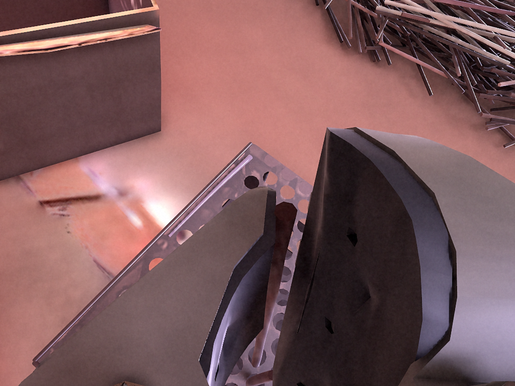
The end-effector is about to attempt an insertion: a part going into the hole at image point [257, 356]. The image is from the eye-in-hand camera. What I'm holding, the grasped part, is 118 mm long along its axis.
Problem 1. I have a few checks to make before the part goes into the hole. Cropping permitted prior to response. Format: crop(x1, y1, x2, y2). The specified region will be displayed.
crop(210, 286, 310, 386)
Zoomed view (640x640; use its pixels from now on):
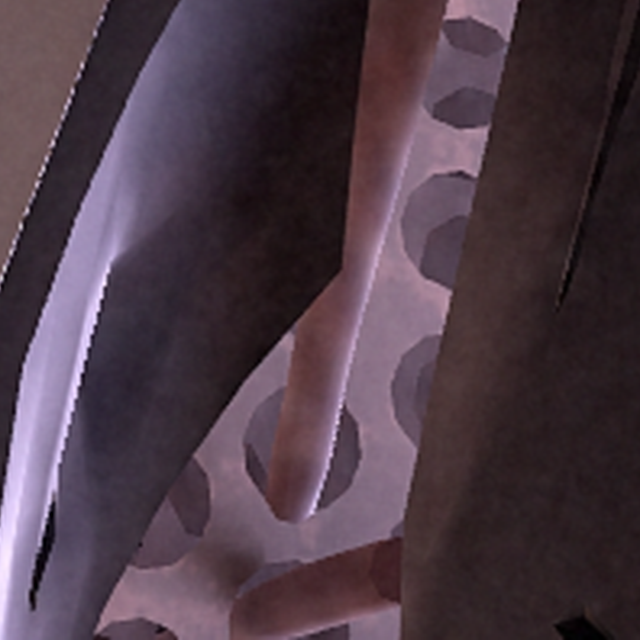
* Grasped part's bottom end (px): (292, 496)
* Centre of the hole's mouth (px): (303, 448)
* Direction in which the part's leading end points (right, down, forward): [-0.04, 0.55, 0.83]
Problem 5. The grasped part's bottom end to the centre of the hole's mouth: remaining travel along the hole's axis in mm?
Hard to tell when looking along the axis: roughly 7 to 26 mm. A look from the side would help.
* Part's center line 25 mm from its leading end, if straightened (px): (367, 466)
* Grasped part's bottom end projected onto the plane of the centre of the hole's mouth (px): (264, 507)
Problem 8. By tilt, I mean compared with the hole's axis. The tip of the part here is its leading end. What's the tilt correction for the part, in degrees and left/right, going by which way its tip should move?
7° left
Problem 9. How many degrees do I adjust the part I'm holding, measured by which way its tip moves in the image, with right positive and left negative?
-7°
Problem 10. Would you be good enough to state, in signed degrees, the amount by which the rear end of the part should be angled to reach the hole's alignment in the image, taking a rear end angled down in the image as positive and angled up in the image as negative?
+7°
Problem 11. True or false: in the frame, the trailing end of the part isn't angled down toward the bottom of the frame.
True
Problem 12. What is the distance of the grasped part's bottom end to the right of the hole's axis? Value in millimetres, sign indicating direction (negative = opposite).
-2.6
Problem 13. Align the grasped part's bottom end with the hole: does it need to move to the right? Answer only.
Yes
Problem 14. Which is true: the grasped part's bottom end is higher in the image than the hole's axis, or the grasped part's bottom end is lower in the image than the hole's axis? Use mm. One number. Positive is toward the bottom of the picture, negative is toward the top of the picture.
3.7
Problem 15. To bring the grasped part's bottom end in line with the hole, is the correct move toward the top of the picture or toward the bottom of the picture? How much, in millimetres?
3.7 mm up
